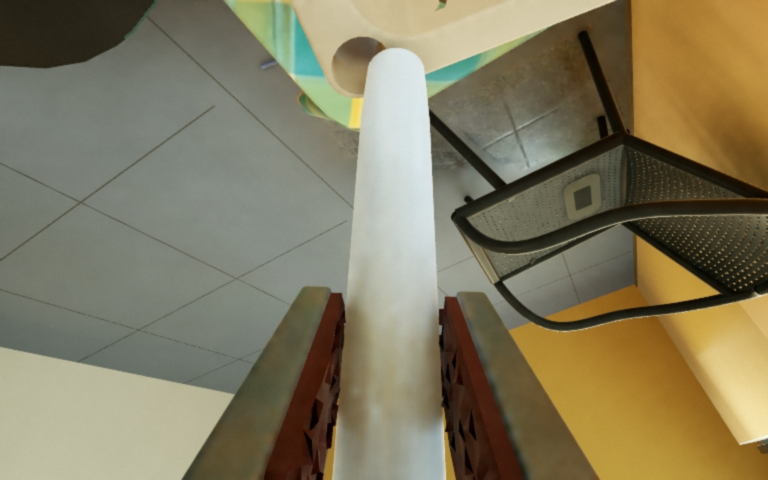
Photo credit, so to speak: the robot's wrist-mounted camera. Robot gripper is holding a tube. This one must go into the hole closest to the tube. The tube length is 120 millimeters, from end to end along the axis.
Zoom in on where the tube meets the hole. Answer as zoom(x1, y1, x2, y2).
zoom(240, 0, 580, 340)
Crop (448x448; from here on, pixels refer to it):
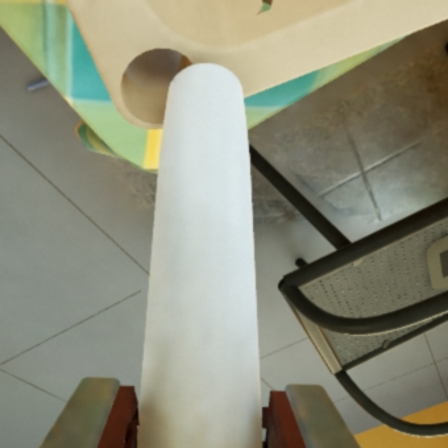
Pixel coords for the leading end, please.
(205, 95)
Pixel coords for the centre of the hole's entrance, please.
(159, 88)
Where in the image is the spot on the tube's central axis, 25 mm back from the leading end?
(203, 189)
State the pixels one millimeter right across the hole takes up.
4.9
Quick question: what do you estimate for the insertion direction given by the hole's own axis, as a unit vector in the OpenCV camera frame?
[-0.18, -0.79, 0.59]
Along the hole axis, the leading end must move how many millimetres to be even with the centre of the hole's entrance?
4.1 mm
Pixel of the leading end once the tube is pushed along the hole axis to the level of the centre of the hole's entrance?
(201, 84)
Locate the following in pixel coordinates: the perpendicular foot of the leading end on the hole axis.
(162, 98)
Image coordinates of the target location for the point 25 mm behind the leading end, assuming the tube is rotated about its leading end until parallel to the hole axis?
(233, 172)
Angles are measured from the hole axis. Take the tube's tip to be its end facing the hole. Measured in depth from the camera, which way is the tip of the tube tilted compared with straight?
Toward the camera
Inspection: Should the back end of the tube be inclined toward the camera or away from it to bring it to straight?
The back end should be inclined 5° toward the camera.
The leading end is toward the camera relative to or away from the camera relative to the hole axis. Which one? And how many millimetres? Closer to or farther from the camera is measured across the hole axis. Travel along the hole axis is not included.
Away, 2.5 mm
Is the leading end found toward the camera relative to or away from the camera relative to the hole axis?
Away
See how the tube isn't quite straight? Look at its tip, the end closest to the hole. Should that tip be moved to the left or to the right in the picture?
Left
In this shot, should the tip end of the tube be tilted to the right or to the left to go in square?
It should be tilted to the left.
